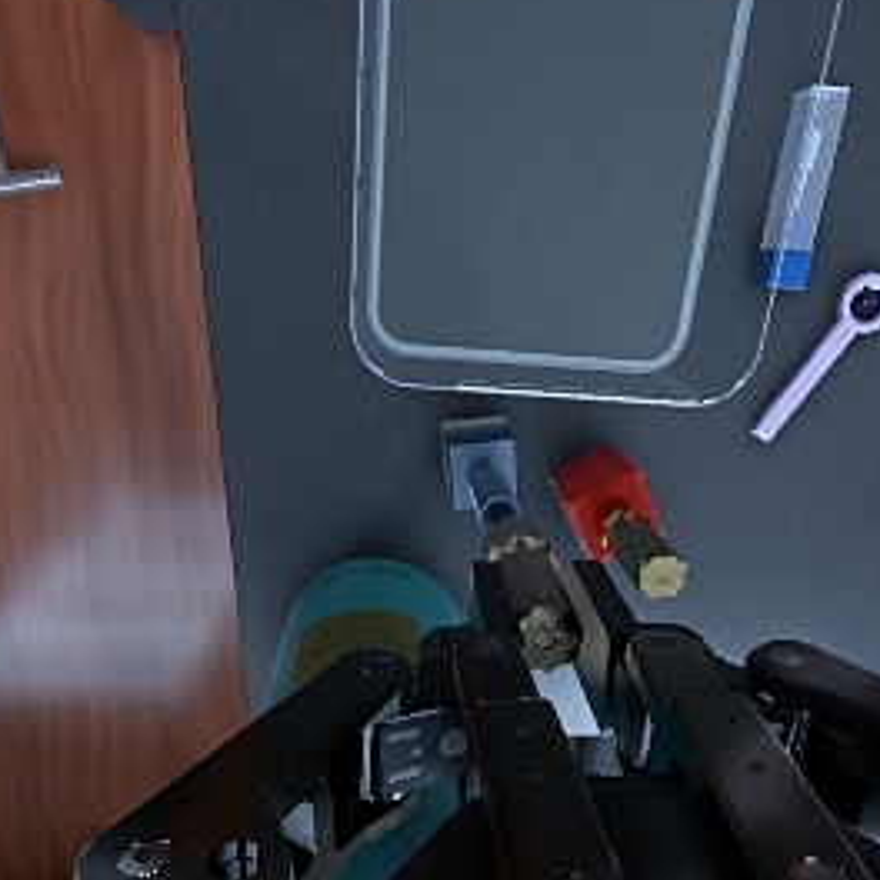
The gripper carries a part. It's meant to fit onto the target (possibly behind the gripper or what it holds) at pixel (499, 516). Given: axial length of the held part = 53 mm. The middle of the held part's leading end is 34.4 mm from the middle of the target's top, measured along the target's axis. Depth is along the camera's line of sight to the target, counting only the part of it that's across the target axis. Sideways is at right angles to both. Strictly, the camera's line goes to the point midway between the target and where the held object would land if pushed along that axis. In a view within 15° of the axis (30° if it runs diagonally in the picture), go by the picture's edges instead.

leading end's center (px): (511, 545)
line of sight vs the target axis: 19°
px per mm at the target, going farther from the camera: 3.1
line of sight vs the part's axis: 23°
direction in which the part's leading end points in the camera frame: [-0.05, -0.42, 0.90]
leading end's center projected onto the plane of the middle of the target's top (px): (497, 506)
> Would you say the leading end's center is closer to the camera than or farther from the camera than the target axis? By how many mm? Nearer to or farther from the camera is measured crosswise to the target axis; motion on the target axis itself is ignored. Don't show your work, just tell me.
closer, 3.4 mm
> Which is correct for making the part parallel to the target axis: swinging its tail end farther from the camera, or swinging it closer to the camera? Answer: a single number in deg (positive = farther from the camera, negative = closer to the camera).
-2
